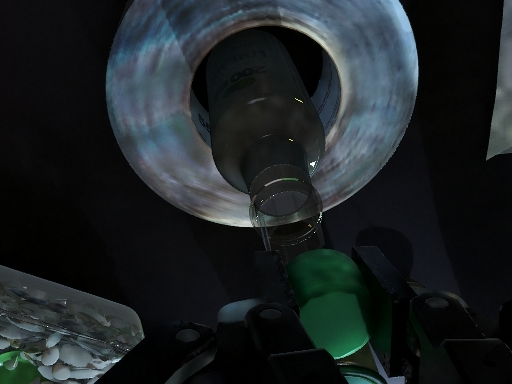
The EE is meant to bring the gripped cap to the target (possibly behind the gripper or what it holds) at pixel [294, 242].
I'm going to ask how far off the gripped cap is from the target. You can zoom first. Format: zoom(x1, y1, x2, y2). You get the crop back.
zoom(140, 170, 350, 380)
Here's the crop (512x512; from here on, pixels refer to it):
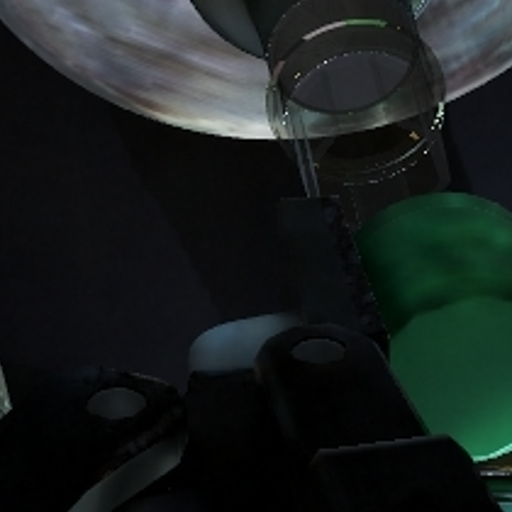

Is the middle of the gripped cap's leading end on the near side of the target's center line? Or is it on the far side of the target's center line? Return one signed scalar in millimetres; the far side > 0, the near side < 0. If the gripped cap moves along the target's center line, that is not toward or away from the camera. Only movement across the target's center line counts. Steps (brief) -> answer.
Leading end at (434, 279), target at (376, 176)
Gap along the axis ≈ 20.3 mm
Pushed straight on, it lands at (404, 177)
Its miss has a component of 8.8 px to the far side
Scale that way ≈ 5.93 px/mm
Offset = 8.8 / 5.93 = 1.5 mm
Final answer: 1.5

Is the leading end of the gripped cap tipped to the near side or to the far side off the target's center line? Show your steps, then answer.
Leading end at (434, 279)
10 mm back along its center line: (452, 331)
If it were straight, that would be at (451, 338)
The difference has a component of 5.9 px to the near side
At about 6.31 px/mm, that's 5.9 / 6.31 = 0.9 mm
Its tail end leans asin(0.9 / 10) = 5° that way, so its leading end points to the far side
Final answer: Far side
